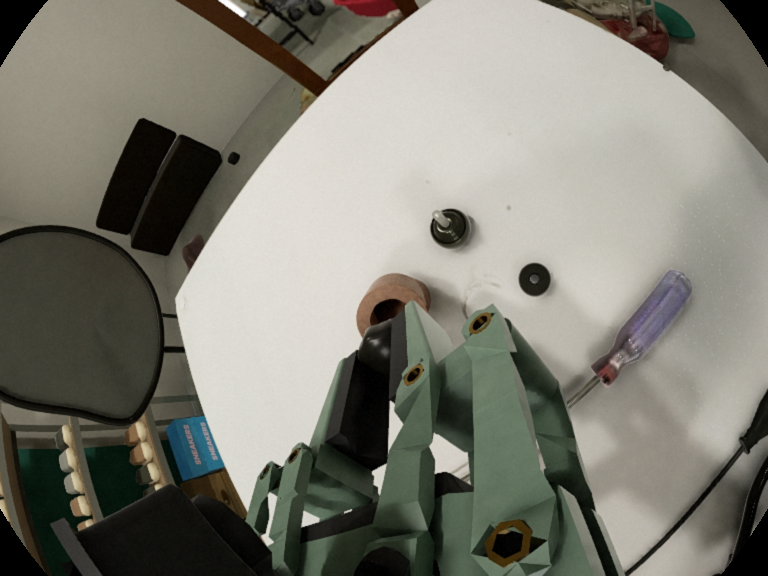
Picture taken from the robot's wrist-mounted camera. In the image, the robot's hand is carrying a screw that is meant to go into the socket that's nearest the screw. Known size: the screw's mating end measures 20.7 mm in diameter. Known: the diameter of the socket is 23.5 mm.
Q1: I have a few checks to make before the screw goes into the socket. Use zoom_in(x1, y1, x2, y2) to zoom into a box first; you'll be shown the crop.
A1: zoom_in(360, 300, 460, 400)
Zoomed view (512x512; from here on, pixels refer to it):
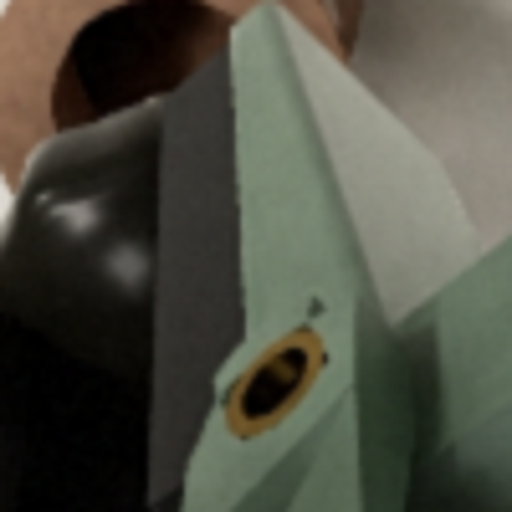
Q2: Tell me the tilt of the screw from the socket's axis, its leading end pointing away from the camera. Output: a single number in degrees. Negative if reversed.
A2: -8
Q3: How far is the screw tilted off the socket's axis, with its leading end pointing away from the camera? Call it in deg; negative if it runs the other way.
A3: -8
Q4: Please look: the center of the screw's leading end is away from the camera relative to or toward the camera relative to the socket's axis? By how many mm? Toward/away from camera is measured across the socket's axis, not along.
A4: 0 mm
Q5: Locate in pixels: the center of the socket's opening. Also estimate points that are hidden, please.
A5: (165, 105)
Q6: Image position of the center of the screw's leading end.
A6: (166, 119)
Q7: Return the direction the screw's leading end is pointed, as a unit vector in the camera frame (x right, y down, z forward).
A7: [0.07, -0.34, 0.94]
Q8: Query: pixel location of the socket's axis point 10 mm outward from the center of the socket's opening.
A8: (160, 136)
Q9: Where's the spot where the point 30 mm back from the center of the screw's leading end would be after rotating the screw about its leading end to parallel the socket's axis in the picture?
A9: (149, 232)
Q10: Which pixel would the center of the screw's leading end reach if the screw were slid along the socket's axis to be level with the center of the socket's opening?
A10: (168, 107)
